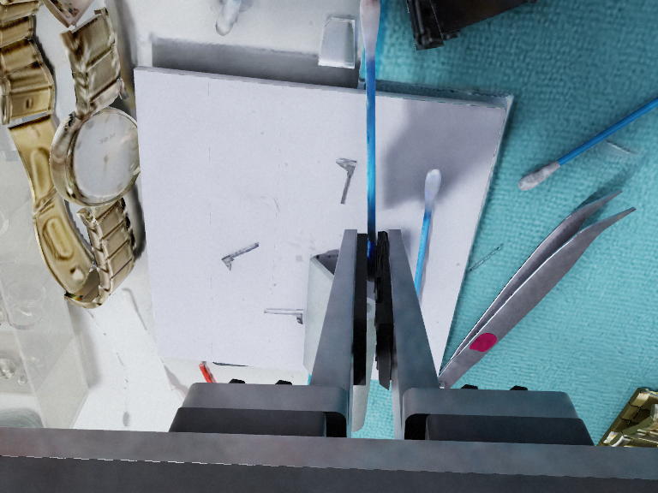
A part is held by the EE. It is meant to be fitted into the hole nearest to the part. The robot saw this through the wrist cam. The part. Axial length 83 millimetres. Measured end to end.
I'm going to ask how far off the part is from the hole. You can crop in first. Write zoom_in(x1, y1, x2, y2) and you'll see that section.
zoom_in(300, 170, 460, 330)
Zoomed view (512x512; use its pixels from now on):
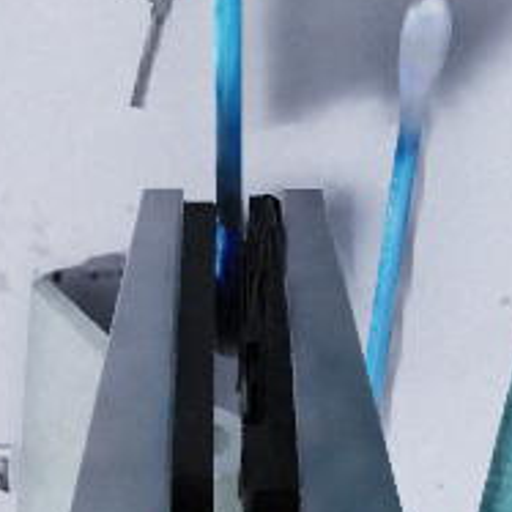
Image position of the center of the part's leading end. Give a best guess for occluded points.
(230, 355)
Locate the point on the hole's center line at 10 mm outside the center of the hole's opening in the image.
(210, 356)
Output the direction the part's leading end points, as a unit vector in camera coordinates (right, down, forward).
[0.04, 0.88, 0.47]
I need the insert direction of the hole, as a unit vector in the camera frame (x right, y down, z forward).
[-0.07, 0.86, 0.51]
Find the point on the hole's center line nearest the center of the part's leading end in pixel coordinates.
(211, 344)
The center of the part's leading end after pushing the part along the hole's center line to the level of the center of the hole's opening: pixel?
(218, 449)
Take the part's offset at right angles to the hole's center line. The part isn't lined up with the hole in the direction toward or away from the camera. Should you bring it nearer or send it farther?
Farther
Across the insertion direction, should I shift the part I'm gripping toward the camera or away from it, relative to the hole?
I should shift it away from the camera.
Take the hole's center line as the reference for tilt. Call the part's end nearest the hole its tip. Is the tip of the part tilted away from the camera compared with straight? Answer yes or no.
no
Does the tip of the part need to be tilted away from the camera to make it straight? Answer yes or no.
yes
